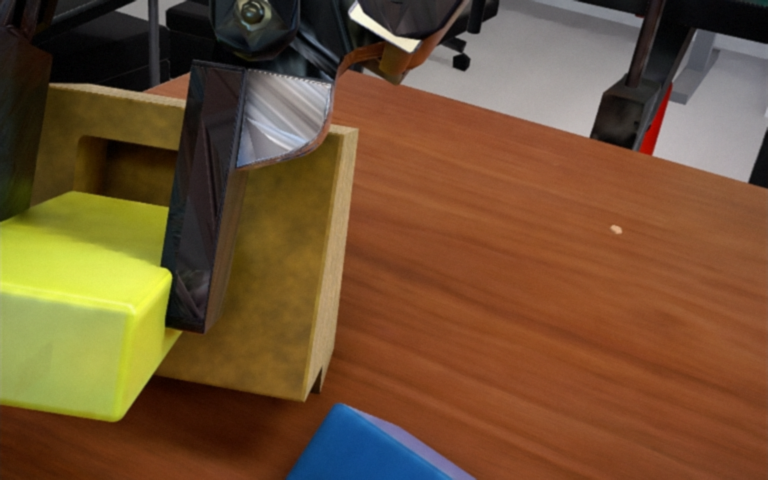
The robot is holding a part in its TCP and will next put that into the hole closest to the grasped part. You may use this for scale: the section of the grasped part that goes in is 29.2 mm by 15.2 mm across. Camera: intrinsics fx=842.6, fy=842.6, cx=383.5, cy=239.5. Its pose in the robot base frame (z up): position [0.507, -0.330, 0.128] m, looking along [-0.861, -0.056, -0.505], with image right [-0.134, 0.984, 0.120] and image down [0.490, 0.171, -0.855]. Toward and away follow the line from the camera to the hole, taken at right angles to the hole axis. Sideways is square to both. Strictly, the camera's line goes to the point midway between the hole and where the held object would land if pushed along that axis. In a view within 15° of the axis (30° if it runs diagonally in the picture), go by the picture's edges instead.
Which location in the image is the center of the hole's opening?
(155, 196)
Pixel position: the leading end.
(141, 241)
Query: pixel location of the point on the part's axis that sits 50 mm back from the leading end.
(35, 323)
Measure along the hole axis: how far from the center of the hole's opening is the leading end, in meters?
0.0047 m
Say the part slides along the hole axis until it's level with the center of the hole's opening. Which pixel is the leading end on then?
(150, 237)
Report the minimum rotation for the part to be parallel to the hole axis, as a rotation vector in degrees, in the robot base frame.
[2, -1, -5]
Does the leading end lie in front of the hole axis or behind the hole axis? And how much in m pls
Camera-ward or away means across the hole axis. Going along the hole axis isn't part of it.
Behind, 0.0043 m
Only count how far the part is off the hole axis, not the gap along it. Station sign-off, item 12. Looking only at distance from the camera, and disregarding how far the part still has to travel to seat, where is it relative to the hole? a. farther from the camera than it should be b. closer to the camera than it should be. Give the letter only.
a
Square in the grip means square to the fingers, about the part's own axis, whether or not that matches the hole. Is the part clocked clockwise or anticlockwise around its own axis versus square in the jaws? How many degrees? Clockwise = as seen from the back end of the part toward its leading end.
0°
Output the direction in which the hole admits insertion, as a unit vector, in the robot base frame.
[-0.94, 0.00, -0.33]
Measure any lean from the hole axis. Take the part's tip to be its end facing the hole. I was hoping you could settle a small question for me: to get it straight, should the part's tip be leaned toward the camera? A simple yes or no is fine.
Yes
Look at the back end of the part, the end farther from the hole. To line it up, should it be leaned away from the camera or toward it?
Away
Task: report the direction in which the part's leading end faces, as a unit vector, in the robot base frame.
[-0.94, -0.10, -0.32]
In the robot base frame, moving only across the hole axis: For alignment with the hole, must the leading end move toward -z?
No
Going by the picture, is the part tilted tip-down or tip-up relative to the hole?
tip-up
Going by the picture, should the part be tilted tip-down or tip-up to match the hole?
tip-down
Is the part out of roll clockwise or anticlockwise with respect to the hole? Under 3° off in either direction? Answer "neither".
neither
